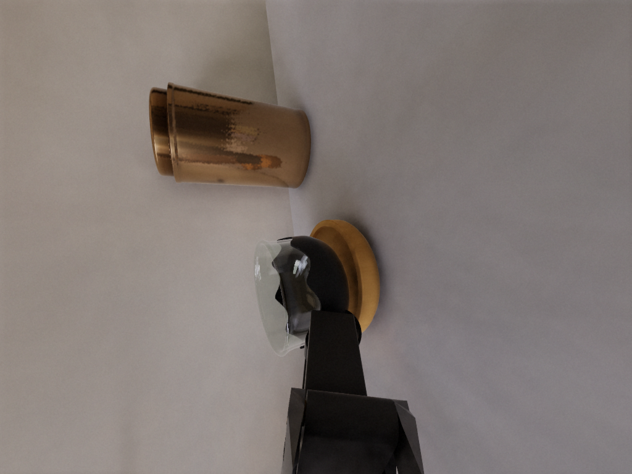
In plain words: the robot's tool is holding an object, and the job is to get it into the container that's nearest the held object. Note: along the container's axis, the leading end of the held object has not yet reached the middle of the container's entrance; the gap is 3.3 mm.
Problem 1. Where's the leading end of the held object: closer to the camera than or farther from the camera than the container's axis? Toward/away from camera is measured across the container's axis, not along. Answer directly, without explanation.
closer
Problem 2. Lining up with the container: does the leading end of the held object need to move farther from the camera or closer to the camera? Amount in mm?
farther, 9.3 mm
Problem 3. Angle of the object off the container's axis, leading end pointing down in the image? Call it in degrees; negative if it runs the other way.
-4
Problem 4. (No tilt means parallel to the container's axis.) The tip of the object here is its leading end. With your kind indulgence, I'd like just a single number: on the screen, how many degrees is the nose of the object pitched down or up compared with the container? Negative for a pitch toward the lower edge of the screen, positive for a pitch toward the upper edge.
+4°
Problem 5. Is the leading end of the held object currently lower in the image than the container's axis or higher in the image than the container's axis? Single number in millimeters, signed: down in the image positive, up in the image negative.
3.3
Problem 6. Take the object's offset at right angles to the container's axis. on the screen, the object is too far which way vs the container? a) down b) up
a
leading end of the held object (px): (329, 282)
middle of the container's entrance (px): (327, 278)
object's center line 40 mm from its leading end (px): (278, 293)
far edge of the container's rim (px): (307, 281)
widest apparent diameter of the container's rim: 108 px
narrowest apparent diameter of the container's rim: 49 px
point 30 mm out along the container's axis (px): (291, 282)
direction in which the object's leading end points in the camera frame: [0.89, -0.12, 0.44]
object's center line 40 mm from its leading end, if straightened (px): (277, 289)
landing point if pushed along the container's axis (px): (333, 281)
